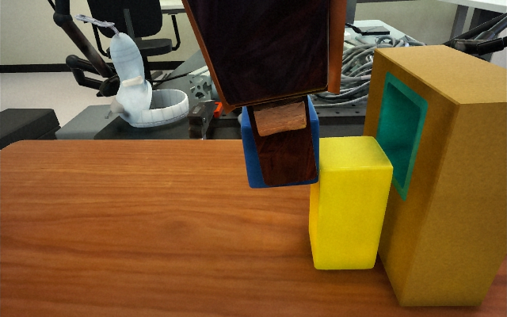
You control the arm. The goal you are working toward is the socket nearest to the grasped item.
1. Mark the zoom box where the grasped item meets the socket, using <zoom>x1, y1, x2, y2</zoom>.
<zoom>200, 0, 470, 270</zoom>
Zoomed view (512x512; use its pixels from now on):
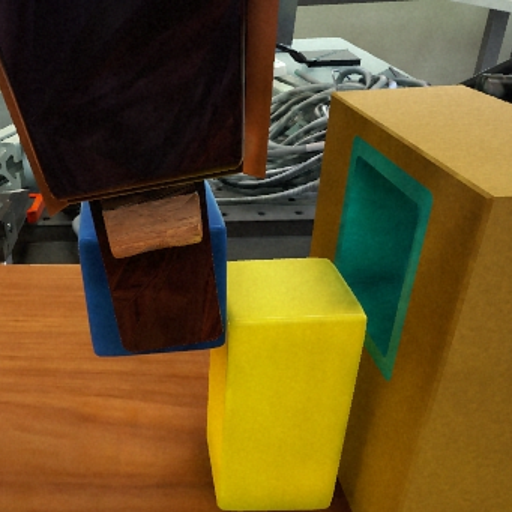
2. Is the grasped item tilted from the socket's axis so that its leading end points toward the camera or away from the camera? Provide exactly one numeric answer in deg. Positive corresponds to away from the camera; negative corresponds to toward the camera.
0
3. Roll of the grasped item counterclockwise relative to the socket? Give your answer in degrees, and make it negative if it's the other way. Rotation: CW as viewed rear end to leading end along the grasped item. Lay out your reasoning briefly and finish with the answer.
Across its leading end, its midline runs from (216, 313) to (216, 196)
Matched to the socket, that would run from (217, 315) to (216, 195)
So it's rolled about 2° clockwise
Answer: -2
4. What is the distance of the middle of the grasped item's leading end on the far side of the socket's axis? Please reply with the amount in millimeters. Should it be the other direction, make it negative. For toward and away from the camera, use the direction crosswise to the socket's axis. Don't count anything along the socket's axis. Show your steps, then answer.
Leading end at (216, 258), socket at (370, 252)
Gap along the axis ≈ 35.1 mm
Pushed straight in, it lands at (371, 252)
Its miss has a component of 0.7 px toward the camera
Scale that way ≈ 1.77 px/mm
Offset = 0.7 / 1.77 = 0.4 mm
Answer: -0.4
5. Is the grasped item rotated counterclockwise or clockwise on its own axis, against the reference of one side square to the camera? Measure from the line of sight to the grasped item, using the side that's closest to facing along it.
clockwise
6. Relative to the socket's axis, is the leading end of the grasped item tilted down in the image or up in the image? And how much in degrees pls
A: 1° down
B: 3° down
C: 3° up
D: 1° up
C
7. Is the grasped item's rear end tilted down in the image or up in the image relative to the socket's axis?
down
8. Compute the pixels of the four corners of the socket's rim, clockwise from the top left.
(357, 153), (420, 206), (385, 360), (335, 283)
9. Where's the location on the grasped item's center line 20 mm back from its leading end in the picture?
(130, 266)
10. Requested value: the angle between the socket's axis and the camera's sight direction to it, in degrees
68
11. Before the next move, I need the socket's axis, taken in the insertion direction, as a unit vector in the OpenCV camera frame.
[1.00, -0.03, -0.05]
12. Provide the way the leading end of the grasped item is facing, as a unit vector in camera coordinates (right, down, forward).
[0.99, -0.08, -0.06]
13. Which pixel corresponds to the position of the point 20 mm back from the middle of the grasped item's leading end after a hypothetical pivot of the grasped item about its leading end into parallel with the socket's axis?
(130, 262)
